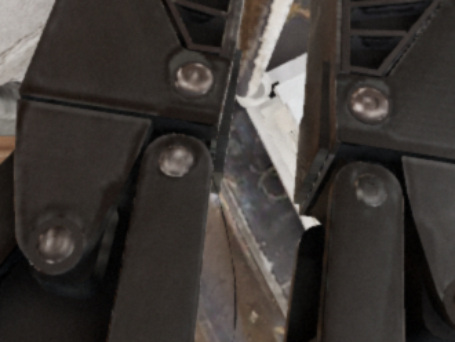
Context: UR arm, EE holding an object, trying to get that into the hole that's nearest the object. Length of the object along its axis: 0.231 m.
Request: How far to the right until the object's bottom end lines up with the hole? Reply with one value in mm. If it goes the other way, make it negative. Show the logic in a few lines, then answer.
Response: Lower end at [244, 83], hole at [254, 85]
Gap along the axis ≈ 25.9 mm
Pushed straight in, it lands at [243, 88]
Its miss has a component of 11.5 px to the left
Scale that way ≈ 1.68 px/mm
Offset = 11.5 / 1.68 = 6.8 mm
Answer: 6.8
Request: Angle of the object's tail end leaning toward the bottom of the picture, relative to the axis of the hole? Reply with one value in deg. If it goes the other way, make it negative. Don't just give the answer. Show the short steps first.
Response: Lower end at [244, 83]
50 mm back along its center line: [248, 67]
If it were straight, that would be at [248, 70]
The difference has a component of 3.8 px toward the top of the picture
At about 2.13 px/mm, that's 3.8 / 2.13 = 1.8 mm
Its tail end leans asin(1.8 / 50) = 2° that way, so its lower end points toward the bottom of the picture
Answer: -2
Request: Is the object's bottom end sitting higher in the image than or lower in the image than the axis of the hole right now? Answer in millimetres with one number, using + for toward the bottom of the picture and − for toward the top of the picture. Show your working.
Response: Lower end at [244, 83], hole at [254, 85]
Gap along the axis ≈ 25.9 mm
Pushed straight in, it lands at [243, 88]
Its miss has a component of 3.4 px toward the bottom of the picture
Scale that way ≈ 1.67 px/mm
Offset = 3.4 / 1.67 = 2.0 mm
Answer: 2.0
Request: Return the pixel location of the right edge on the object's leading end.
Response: [258, 83]
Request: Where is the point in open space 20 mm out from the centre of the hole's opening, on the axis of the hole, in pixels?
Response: [256, 81]
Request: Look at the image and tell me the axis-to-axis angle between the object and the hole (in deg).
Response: 2°
